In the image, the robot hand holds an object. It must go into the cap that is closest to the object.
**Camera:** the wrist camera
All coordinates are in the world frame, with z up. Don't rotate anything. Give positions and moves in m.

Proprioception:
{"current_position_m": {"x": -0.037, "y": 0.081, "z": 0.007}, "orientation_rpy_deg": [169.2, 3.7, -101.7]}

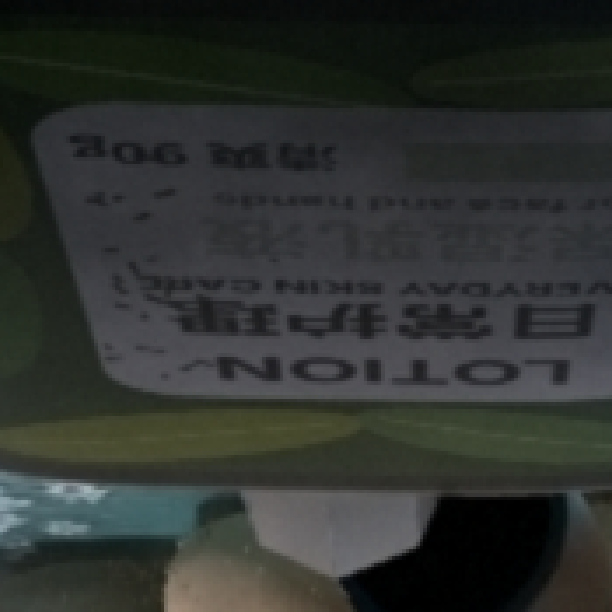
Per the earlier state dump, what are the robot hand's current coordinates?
{"x": -0.037, "y": 0.081, "z": 0.007}
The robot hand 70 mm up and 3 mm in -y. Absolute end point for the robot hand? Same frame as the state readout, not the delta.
{"x": -0.037, "y": 0.078, "z": 0.077}
